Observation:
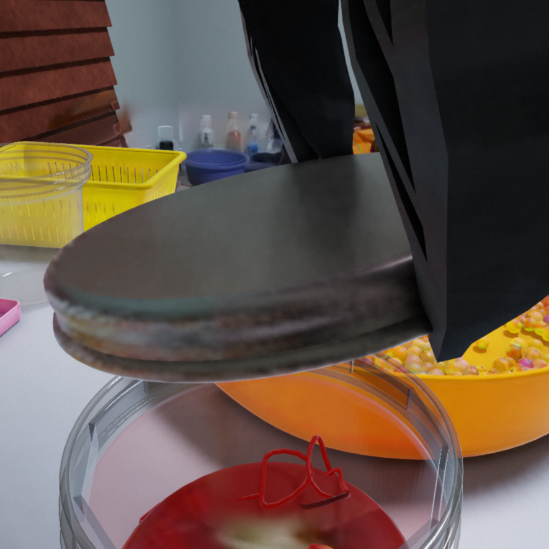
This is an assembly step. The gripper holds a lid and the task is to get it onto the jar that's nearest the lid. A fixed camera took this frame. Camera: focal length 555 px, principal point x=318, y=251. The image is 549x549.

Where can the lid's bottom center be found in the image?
x=293, y=254
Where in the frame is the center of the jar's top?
x=268, y=426
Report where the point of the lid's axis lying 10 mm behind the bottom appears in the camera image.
x=283, y=203
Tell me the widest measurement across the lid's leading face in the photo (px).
486 px
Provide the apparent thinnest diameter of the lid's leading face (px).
173 px
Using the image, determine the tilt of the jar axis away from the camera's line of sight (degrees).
48.4 degrees
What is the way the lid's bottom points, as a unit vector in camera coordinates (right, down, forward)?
[0.18, 0.93, 0.33]
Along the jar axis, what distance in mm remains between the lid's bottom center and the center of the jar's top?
39.7 mm
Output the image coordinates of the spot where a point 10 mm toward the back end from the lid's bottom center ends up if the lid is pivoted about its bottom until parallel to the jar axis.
x=295, y=204
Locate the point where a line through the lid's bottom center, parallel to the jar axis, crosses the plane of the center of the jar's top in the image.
x=288, y=419
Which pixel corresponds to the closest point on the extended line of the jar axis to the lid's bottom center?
x=270, y=258
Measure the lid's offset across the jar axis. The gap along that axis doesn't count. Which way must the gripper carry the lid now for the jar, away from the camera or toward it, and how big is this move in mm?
Toward the camera, 2.2 mm.
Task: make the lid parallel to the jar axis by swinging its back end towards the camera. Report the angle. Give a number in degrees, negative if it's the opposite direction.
5.1
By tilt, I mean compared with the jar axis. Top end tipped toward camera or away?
away
